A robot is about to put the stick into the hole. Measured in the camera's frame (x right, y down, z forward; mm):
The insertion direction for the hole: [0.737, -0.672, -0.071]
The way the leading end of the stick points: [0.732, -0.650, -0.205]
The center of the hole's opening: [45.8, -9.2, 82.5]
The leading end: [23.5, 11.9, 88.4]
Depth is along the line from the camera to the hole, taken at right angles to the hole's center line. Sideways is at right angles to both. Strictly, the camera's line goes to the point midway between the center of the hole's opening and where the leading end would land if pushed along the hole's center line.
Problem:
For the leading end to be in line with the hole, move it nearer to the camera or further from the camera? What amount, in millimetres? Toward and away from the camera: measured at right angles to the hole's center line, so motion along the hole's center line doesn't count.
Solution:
4 mm nearer
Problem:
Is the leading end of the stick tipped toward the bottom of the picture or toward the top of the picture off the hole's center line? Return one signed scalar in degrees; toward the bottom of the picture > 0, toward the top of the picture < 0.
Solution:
3
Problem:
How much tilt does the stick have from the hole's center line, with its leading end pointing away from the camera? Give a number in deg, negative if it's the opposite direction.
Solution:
-7
